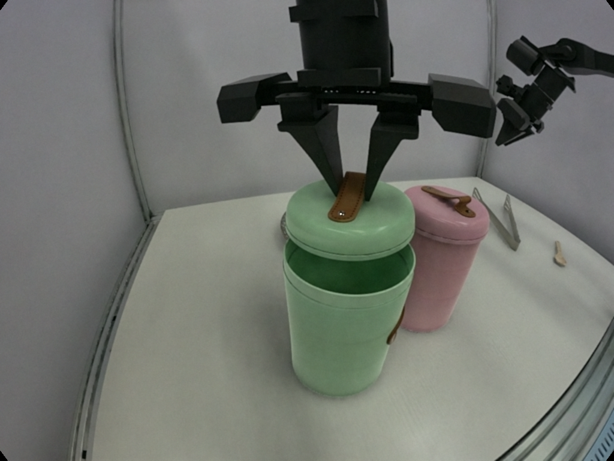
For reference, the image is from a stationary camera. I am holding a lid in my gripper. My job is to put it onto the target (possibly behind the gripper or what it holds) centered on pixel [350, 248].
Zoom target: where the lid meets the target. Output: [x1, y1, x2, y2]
[230, 110, 480, 360]
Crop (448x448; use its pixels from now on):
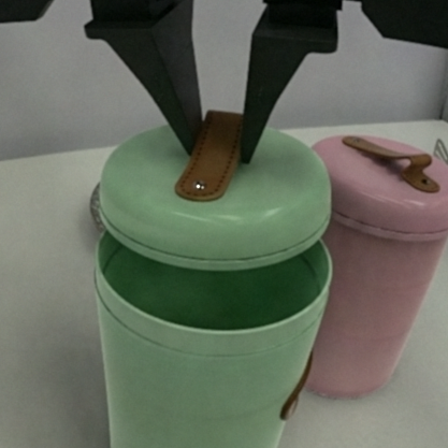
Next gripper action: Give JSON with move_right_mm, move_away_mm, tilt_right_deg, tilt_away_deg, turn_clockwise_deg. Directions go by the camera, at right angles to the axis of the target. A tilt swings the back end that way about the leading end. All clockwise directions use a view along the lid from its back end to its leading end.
{"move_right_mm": 1.7, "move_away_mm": -33.3, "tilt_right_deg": 2, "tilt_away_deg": 2, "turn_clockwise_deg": 0}
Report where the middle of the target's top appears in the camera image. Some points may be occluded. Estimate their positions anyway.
[214, 248]
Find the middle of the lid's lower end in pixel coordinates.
[215, 197]
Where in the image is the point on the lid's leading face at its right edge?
[328, 203]
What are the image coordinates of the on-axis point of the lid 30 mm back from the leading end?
[216, 140]
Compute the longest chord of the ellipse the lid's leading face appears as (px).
230 px
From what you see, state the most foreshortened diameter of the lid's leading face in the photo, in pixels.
121 px
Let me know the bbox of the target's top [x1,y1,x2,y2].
[94, 192, 331, 333]
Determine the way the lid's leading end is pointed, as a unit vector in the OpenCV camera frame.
[0.06, 0.84, 0.54]
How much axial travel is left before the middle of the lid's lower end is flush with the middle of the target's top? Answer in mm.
7.0 mm
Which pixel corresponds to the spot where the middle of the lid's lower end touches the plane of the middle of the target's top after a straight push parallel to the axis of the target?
[214, 210]
